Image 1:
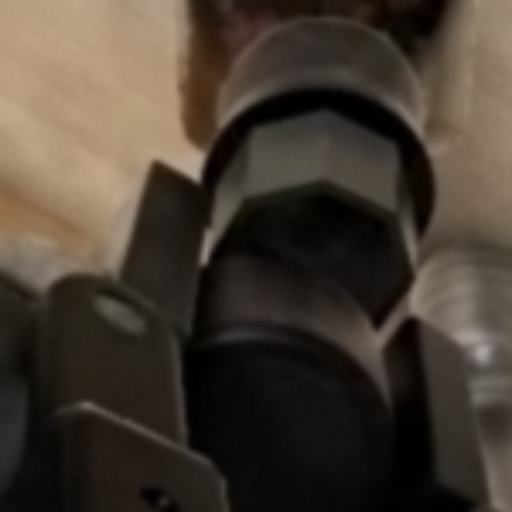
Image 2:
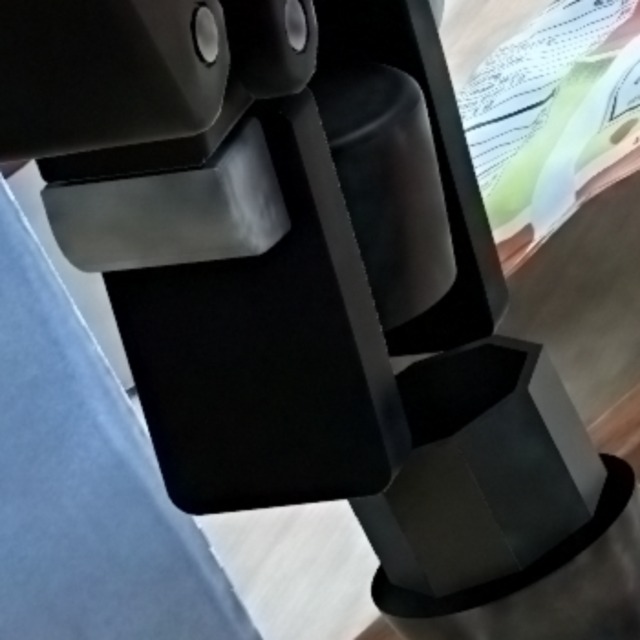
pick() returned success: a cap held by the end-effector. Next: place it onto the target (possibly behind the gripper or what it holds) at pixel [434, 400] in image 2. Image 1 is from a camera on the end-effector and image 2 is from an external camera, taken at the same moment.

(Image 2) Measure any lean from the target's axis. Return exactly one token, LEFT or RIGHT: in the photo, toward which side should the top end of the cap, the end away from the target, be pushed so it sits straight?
LEFT
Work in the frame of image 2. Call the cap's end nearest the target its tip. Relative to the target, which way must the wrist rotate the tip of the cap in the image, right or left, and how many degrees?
Right, 13 degrees
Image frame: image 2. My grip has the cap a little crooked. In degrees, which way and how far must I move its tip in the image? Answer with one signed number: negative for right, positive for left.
-13°
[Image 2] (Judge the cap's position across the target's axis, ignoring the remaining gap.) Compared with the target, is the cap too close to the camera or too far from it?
Too far
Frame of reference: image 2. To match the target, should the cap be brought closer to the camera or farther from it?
Closer
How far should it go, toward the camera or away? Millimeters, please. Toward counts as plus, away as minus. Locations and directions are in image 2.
+5.3 mm
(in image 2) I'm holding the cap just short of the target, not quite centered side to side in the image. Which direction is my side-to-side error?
Leftward.
